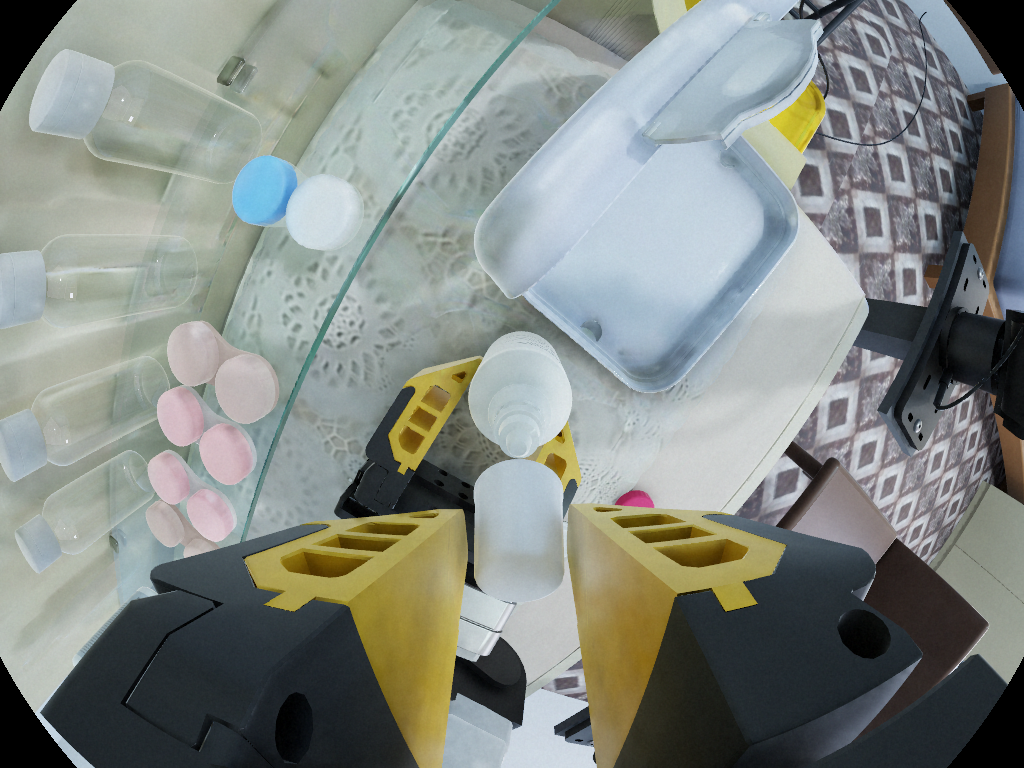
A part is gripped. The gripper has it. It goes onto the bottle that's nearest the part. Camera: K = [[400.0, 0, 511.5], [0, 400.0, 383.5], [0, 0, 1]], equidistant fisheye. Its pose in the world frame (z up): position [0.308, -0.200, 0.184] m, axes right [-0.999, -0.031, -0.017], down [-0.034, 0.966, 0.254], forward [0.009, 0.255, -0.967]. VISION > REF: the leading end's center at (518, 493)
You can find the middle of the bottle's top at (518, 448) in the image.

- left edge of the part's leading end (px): (473, 493)
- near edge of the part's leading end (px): (518, 457)
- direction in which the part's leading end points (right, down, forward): [0.01, -0.43, 0.90]
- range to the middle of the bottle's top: 12.2 cm
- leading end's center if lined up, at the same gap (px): (518, 469)
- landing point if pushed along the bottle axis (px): (518, 470)
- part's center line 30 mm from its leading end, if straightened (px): (518, 563)
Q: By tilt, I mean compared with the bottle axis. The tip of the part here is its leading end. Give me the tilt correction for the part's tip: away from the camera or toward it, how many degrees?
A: Away from the camera, 10.6°
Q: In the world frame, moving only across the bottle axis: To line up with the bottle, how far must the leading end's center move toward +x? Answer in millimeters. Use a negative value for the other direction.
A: 0.3
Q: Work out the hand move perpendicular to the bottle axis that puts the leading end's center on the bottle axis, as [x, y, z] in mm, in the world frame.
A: [0.3, -7.5, 0.0]
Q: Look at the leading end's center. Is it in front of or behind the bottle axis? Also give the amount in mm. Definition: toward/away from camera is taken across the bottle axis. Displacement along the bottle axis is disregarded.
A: behind, 7.5 mm
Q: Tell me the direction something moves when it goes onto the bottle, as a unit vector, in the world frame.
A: [0.00, 0.00, -1.00]
